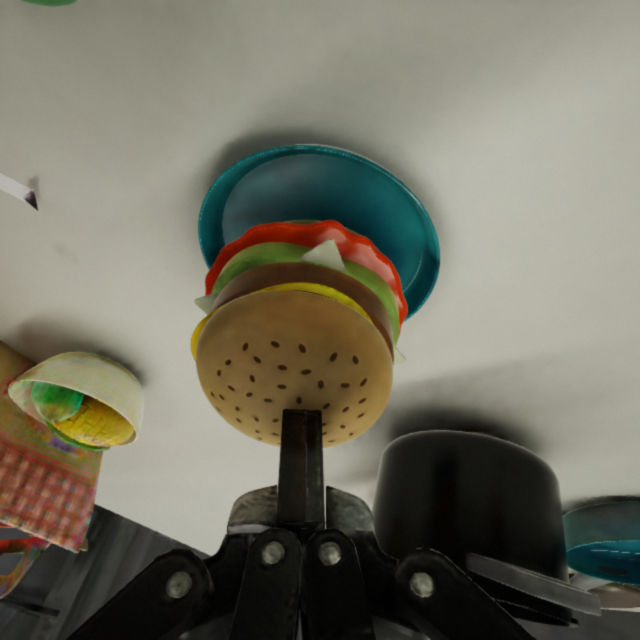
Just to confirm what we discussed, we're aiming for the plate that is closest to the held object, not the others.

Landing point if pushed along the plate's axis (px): (314, 281)
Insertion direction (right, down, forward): [0.19, -0.74, 0.65]
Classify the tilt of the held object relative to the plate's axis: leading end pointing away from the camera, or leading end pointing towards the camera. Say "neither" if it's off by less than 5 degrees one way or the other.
Away
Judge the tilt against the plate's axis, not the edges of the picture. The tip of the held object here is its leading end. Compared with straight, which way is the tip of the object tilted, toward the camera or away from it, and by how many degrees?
Away from the camera, 9°
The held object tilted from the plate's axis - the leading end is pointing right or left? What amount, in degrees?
Left, 3 degrees
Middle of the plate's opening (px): (314, 263)
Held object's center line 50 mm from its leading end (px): (294, 384)
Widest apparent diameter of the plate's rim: 238 px
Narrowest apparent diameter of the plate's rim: 181 px
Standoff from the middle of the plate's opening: 7.4 mm
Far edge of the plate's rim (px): (294, 332)
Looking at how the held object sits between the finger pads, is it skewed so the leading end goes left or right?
Right
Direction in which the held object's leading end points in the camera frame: [0.10, -0.64, 0.76]
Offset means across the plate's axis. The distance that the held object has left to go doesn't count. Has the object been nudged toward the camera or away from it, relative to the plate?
Away from it
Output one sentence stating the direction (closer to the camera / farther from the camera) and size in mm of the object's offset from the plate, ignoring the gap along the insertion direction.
The object is 10.0 mm farther from the camera.
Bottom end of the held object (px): (311, 293)
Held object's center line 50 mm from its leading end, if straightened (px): (281, 395)
